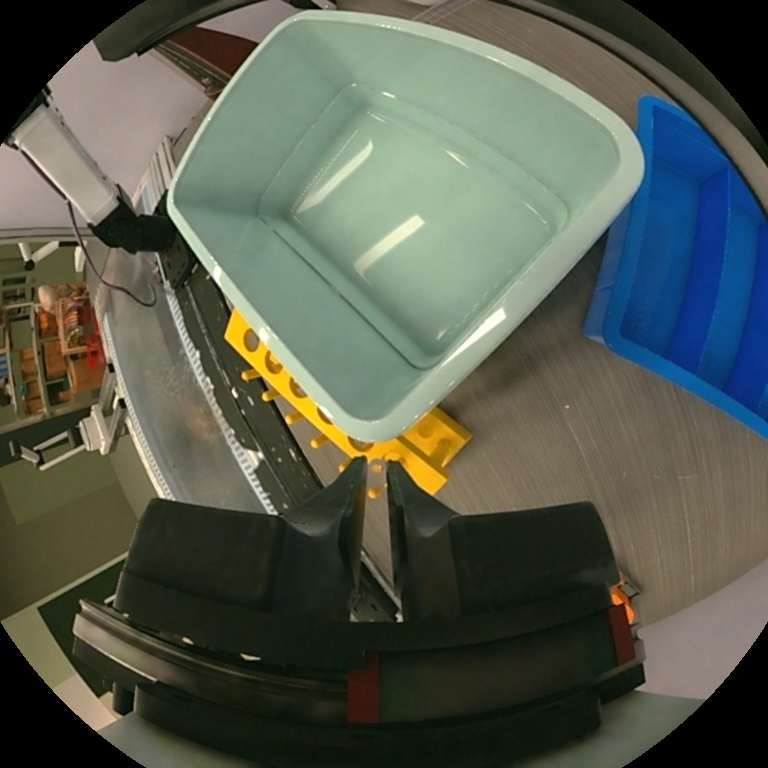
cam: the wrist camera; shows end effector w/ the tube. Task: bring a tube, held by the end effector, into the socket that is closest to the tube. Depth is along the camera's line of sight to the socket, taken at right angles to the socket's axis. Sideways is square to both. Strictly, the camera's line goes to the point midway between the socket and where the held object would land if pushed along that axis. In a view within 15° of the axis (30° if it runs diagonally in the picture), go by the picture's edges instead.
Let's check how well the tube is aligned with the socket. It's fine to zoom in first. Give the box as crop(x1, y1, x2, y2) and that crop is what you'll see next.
crop(330, 420, 430, 520)
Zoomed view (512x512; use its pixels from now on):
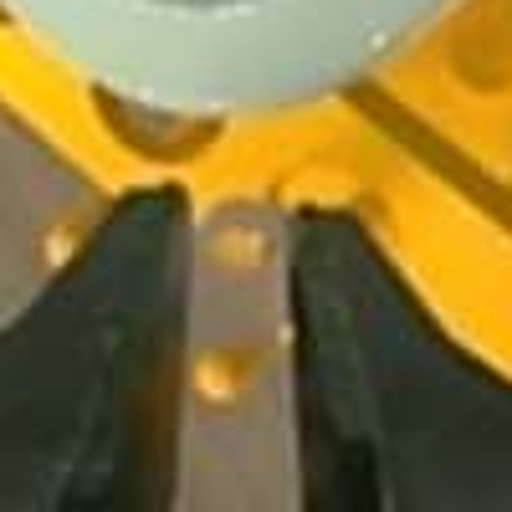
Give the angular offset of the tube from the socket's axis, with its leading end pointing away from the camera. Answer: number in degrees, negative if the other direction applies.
34
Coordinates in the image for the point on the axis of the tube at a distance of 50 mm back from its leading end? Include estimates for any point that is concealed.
[238, 265]
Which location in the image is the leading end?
[241, 235]
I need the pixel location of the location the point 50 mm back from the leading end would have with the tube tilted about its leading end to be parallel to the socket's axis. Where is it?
[53, 419]
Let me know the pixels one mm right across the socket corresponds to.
7.1
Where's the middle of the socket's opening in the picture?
[329, 239]
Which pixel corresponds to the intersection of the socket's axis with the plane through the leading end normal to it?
[309, 262]
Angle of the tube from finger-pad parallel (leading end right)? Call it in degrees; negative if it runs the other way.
0
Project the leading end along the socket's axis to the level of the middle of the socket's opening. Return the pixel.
[262, 214]
